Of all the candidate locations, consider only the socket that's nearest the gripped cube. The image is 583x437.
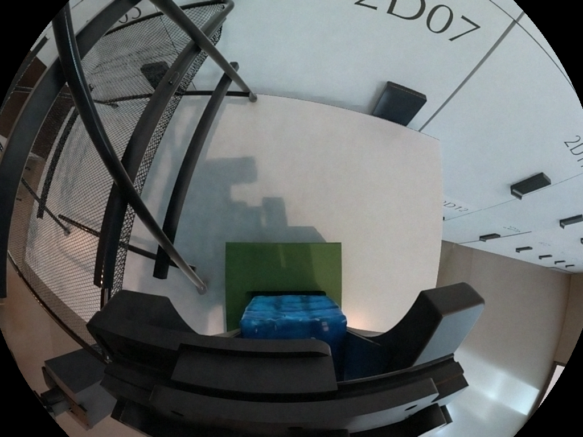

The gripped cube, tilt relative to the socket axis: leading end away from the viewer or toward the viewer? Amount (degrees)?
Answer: 1.6° toward
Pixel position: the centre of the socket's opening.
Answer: (285, 327)
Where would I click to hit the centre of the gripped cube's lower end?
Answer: (291, 328)
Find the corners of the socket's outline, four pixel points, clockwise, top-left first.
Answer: (245, 290), (326, 290), (324, 359), (247, 358)
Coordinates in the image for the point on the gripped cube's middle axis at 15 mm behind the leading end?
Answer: (292, 335)
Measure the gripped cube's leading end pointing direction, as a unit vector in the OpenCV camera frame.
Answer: [-0.02, 0.15, 0.99]
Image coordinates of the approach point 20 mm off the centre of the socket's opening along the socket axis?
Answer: (285, 335)
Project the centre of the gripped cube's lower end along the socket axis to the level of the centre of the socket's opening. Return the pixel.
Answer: (291, 327)
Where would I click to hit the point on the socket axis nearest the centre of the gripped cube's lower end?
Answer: (285, 328)
